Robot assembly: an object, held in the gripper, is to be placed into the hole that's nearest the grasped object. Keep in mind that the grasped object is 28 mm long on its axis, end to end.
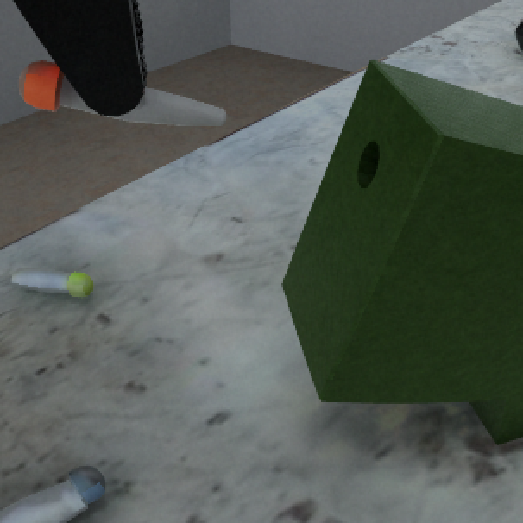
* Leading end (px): (225, 117)
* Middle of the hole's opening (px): (368, 164)
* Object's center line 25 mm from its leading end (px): (38, 85)
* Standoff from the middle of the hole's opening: 20.3 mm
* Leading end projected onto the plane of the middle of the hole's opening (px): (362, 152)
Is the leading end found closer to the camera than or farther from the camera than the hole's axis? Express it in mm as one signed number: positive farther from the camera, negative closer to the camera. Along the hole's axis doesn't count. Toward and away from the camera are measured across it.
2.9
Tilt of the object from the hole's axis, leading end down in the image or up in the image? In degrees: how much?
Up, 6.1°
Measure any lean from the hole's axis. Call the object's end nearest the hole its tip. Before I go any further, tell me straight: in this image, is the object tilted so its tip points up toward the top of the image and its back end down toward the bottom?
Yes
